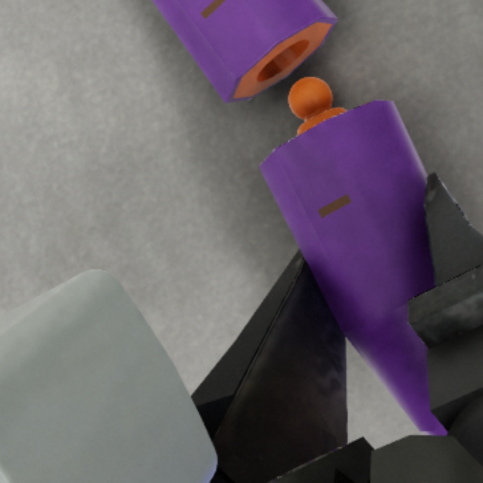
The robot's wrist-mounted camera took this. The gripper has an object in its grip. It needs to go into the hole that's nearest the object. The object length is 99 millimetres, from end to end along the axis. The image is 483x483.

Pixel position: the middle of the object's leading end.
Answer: [301, 79]
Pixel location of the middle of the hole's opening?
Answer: [283, 60]
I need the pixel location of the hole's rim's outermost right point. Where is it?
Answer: [308, 40]
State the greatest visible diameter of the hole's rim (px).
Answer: 64 px
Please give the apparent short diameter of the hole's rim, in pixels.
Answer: 14 px
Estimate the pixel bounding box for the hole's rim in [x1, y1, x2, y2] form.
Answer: [257, 39, 308, 80]
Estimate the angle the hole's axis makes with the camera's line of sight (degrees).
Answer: 77°
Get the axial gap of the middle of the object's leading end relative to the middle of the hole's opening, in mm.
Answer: 9 mm
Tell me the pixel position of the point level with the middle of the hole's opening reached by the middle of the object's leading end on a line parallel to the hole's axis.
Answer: [280, 53]
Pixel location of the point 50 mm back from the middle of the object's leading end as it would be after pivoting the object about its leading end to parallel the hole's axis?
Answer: [428, 236]
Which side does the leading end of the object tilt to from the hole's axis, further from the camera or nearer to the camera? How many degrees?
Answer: further, 2°
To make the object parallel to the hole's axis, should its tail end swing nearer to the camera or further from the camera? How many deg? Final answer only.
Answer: further, 2°
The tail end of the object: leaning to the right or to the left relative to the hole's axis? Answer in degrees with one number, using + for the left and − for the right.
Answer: 13
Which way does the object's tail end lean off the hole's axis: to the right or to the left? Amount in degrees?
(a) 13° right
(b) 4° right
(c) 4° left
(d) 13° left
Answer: d
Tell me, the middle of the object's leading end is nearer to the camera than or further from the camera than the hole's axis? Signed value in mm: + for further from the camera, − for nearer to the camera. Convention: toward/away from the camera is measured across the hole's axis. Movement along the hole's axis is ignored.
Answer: -7
